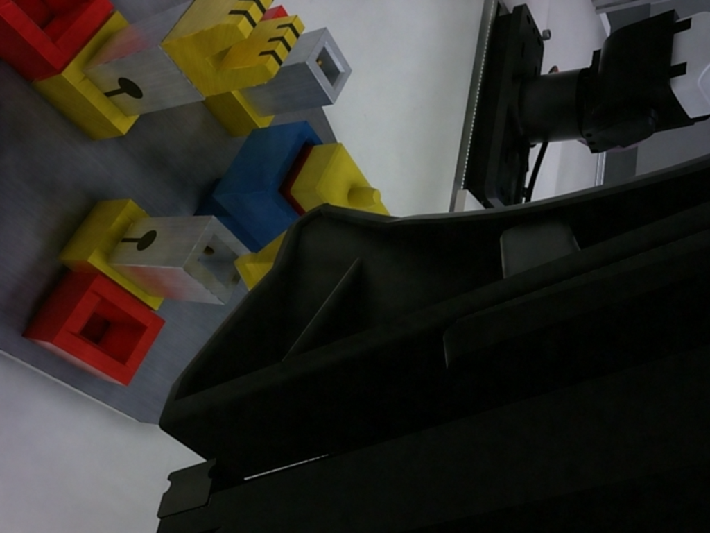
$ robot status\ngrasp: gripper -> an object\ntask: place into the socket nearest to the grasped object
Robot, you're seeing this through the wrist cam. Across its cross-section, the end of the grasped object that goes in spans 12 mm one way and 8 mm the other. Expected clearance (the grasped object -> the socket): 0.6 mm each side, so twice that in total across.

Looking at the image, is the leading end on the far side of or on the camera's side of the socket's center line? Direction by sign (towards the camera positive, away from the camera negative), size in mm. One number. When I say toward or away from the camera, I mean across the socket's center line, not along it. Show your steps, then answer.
Leading end at [245, 273], socket at [220, 260]
Gap along the axis ≈ 3.3 mm
Pushed straight in, it lands at [238, 273]
Its miss has a component of 19.1 px away from the camera
Scale that way ≈ 2.31 px/mm
Offset = 19.1 / 2.31 = 8.3 mm
Final answer: -8.3

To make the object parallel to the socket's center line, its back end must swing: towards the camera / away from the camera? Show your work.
If it were straight, the object would be seen about 42° from end-on
It's seen about 36° from end-on
Its back end leans 42 - 36 = 6° towards the camera, so its leading end points away from the camera
Final answer: Away

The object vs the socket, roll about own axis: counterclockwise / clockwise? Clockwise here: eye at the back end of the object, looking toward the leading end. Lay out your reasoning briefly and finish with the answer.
Across its leading end, its midline runs from [237, 258] to [253, 288]
Matched to the socket, that would run from [233, 263] to [257, 283]
So it's rolled about 21° clockwise
Final answer: Clockwise

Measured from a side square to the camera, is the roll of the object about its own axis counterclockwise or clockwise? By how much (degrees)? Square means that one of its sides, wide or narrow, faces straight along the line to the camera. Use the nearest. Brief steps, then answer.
Across its leading end, its midline runs from [237, 258] to [253, 288]
Square to the camera, that would run from [246, 255] to [244, 291]
So it's rolled about 36° counterclockwise
Final answer: 36° counterclockwise

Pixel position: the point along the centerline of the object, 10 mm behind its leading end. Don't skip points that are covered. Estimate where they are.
[263, 274]

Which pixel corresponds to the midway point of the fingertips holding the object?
[358, 246]

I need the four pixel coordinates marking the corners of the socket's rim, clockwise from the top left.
[213, 234], [240, 260], [226, 286], [197, 261]

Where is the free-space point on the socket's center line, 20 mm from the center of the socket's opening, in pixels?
[263, 262]
